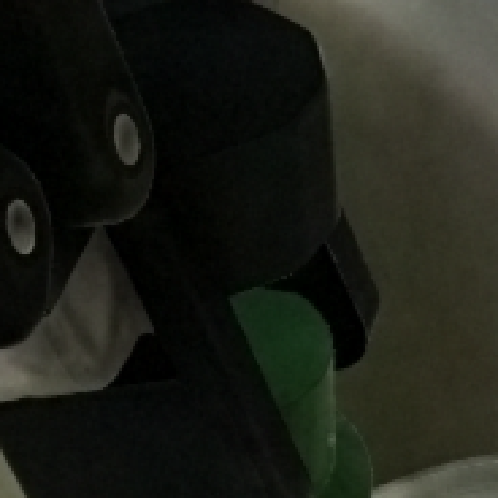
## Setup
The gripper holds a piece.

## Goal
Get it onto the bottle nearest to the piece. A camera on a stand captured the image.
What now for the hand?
Tilt the piece's rear end 6 deg right, pivoting on its bottom. Shift the piece 1.1 mm right and 1.4 mm away from the camera. Then push it straight on.
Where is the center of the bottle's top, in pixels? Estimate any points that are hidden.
(214, 343)
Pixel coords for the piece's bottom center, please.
(202, 219)
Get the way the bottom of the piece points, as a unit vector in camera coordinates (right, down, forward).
[-0.01, 0.78, 0.62]
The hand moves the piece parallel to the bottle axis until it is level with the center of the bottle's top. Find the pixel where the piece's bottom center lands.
(200, 353)
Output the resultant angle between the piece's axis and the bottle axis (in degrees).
6 deg
